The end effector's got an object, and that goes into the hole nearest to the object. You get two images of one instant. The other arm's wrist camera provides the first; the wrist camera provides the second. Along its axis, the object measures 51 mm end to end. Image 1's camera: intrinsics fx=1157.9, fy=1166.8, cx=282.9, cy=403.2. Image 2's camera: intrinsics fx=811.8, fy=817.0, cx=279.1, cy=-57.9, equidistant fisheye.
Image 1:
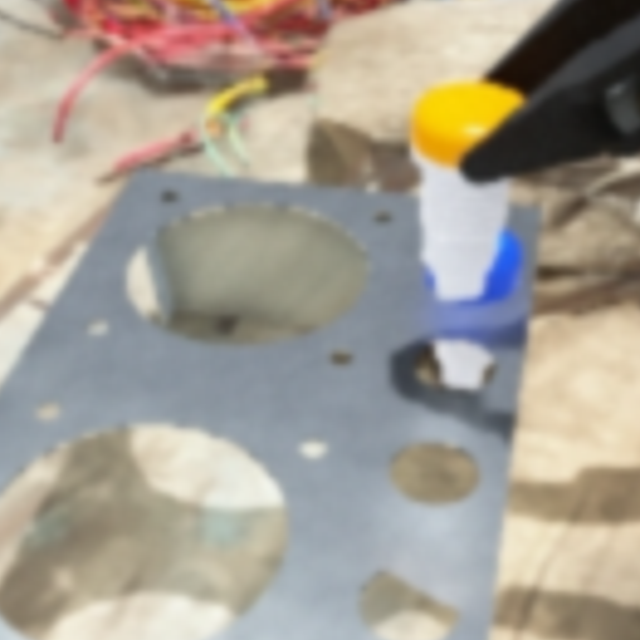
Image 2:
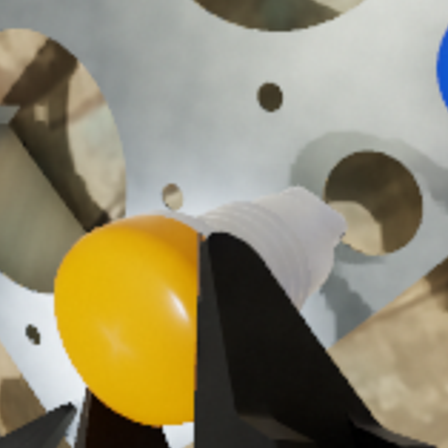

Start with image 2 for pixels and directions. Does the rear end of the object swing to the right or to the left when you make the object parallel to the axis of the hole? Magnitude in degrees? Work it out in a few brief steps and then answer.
Leading end at (308, 231)
50 mm back along its center line: (119, 338)
If it were straight, that would be at (116, 332)
The difference has a component of 2.7 px to the right
At about 6.68 px/mm, that's 2.7 / 6.68 = 0.4 mm
Its rear end leans asin(0.4 / 50) = 0° that way
Answer: 0 degrees

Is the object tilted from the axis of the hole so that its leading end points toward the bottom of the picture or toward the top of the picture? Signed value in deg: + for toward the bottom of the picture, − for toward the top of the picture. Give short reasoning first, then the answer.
Leading end at (308, 231)
50 mm back along its center line: (119, 338)
If it were straight, that would be at (116, 332)
The difference has a component of 5.0 px toward the bottom of the picture
At about 7.37 px/mm, that's 5.0 / 7.37 = 0.7 mm
Its rear end leans asin(0.7 / 50) = 1° that way, so its leading end points toward the top of the picture
Answer: -1

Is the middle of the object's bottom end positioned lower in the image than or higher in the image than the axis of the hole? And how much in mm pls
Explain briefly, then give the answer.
Leading end at (308, 231), hole at (371, 203)
Gap along the axis ≈ 25.3 mm
Pushed straight in, it lands at (367, 197)
Its miss has a component of 6.0 px toward the top of the picture
Scale that way ≈ 4.86 px/mm
Offset = 6.0 / 4.86 = 1.2 mm
Answer: higher, 1.2 mm

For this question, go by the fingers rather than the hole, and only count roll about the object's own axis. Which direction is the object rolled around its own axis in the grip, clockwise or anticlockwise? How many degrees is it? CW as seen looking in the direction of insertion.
anticlockwise, 11 degrees

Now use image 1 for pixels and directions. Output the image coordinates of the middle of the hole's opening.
(454, 364)

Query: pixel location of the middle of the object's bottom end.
(455, 285)

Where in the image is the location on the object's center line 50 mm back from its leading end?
(474, 101)

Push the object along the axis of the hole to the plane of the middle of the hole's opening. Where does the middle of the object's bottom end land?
(449, 363)

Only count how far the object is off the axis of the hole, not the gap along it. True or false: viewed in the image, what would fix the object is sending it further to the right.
True

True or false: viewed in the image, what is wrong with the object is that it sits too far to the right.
False
